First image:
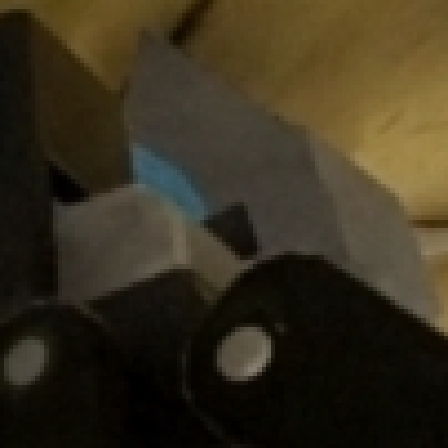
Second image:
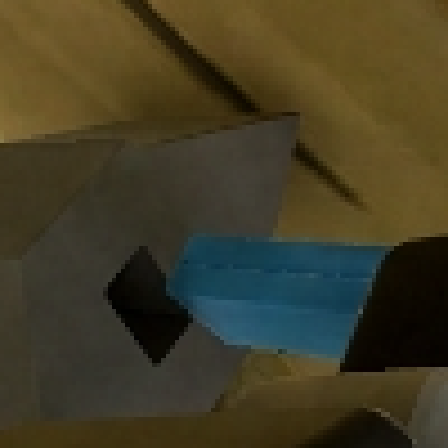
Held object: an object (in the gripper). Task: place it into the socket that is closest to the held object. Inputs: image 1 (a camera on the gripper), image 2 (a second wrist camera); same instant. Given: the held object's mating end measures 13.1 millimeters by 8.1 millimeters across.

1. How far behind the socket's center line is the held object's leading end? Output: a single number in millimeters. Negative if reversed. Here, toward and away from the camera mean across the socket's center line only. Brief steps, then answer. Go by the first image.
The first image: leading end at (159, 222), socket at (209, 247)
The second image: leading end at (208, 289), socket at (149, 306)
Let g be the gap along the axis, d the offset away from the first image's camera, and s the offset downward in the first image
s ≈ 0.1 mm
In the first image it looks 7.6 mm out along the axis: 0.51 g + 0.86 d = 7.6
In the second image it looks 6.8 mm out along the axis: 0.67 g - 0.02 d - 0.74 s = 6.8
Solving: g = 10.3 mm, d = 2.7 mm
So: 2.7
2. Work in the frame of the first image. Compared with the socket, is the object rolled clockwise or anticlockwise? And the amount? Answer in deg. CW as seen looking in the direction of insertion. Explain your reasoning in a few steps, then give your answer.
Across its leading end, its midline runs from (122, 251) to (196, 192)
Matched to the socket, that would run from (118, 242) to (201, 202)
So it's rolled about 14° anticlockwise
So: anticlockwise, 14°
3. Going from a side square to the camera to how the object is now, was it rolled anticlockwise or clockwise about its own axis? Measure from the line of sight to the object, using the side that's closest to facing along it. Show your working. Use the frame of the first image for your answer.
Across its leading end, its midline runs from (122, 251) to (196, 192)
Square to the camera, that would run from (136, 265) to (182, 179)
So it's rolled about 27° clockwise
So: clockwise
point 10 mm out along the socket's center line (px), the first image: (175, 230)
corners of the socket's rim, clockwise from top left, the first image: (160, 240), (243, 199), (261, 254), (175, 294)
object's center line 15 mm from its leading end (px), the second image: (301, 299)
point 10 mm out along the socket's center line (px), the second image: (204, 312)
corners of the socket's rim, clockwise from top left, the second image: (143, 242), (193, 318), (156, 369), (102, 292)
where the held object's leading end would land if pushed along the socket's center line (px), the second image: (151, 284)
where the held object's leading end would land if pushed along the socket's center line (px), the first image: (194, 240)
